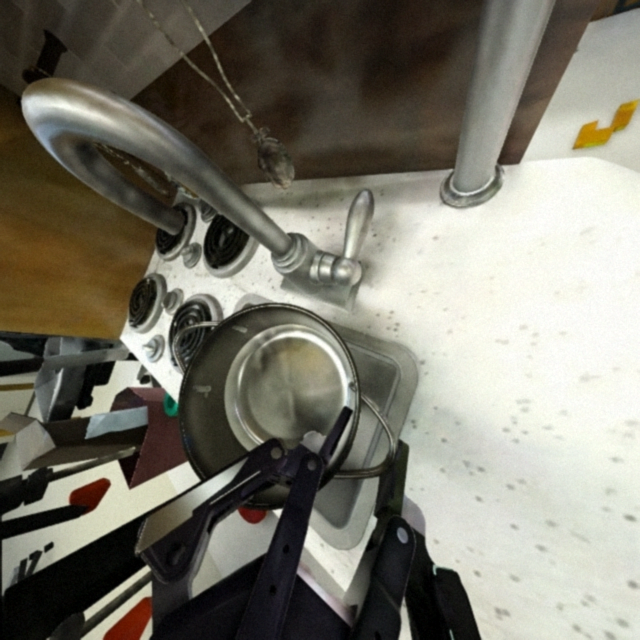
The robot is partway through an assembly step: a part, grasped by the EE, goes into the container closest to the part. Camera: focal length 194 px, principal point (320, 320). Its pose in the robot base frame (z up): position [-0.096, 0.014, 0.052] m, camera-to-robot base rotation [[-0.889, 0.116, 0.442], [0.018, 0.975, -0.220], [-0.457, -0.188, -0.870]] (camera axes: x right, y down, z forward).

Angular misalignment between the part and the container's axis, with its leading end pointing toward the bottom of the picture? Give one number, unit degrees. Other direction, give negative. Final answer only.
0
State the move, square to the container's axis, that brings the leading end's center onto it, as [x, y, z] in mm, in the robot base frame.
[32.0, 6.1, 0.0]
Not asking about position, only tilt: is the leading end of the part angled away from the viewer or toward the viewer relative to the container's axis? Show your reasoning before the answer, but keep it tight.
If it were straight, the part would be seen about 36° from end-on
It's seen about 18° from end-on
Its back end leans 36 - 18 = 18° toward the viewer, so its leading end points away from the viewer
Final answer: away
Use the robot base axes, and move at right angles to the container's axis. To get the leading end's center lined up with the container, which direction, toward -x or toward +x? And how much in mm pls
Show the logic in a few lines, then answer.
Move toward the bottom of the picture ≈ 0.1 mm, along [-0.18, 0.98, 0.00]
Move away from the viewer ≈ 32.6 mm, along [0.98, 0.18, 0.00]
x: 0.1 × -0.18 + 32.6 × 0.98 = 31.9 mm
Final answer: 31.9 mm +x
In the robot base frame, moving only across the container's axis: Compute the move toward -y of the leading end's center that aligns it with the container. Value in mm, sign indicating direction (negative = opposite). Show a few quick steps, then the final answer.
Move toward the bottom of the picture ≈ 0.1 mm, along [-0.18, 0.98, 0.00]
Move away from the viewer ≈ 32.6 mm, along [0.98, 0.18, 0.00]
y: 0.1 × 0.98 + 32.6 × 0.18 = 6.0 mm
Final answer: -6.0
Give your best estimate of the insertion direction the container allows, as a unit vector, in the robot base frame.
[0.00, 0.00, -1.00]
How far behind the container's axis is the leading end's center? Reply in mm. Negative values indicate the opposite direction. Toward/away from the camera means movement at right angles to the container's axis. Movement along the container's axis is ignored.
-32.6
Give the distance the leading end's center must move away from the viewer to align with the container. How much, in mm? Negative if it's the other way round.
32.6
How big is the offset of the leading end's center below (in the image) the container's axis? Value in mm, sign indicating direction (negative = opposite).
-0.1
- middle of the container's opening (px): (281, 389)
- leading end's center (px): (290, 386)
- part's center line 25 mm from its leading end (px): (281, 388)
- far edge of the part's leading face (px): (241, 396)
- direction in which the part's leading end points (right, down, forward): [0.17, 0.27, 0.95]
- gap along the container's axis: 25.6 mm
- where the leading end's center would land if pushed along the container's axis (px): (304, 384)
